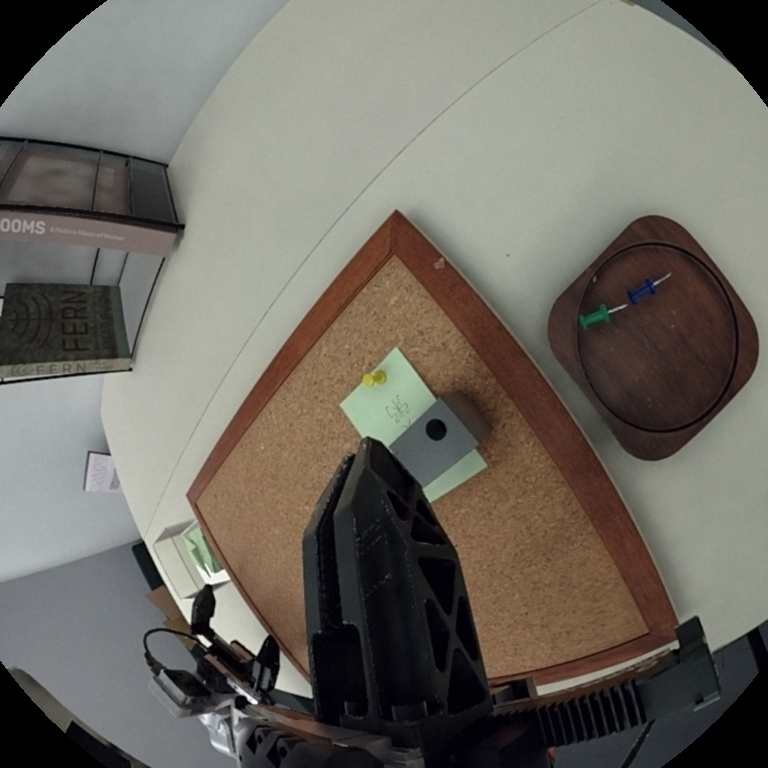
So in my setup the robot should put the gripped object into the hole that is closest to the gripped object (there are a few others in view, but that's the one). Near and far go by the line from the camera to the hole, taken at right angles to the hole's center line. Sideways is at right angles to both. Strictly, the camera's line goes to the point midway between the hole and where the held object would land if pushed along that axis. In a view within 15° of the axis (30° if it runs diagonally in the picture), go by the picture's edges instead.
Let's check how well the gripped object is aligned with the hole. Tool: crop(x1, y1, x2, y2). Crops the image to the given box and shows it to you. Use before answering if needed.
crop(370, 380, 470, 480)
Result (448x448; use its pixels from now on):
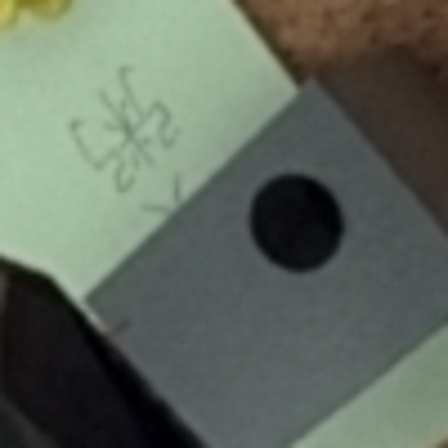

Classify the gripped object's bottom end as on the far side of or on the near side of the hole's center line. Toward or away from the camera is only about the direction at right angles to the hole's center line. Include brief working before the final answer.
Leading end at (131, 320), hole at (295, 223)
Gap along the axis ≈ 28.6 mm
Pushed straight in, it lands at (277, 235)
Its miss has a component of 21.5 px to the far side
Scale that way ≈ 9.64 px/mm
Offset = 21.5 / 9.64 = 2.2 mm
Answer: Far side
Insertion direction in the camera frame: [0.52, -0.10, 0.85]
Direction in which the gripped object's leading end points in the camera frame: [0.52, -0.12, 0.84]
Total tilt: 1 degree
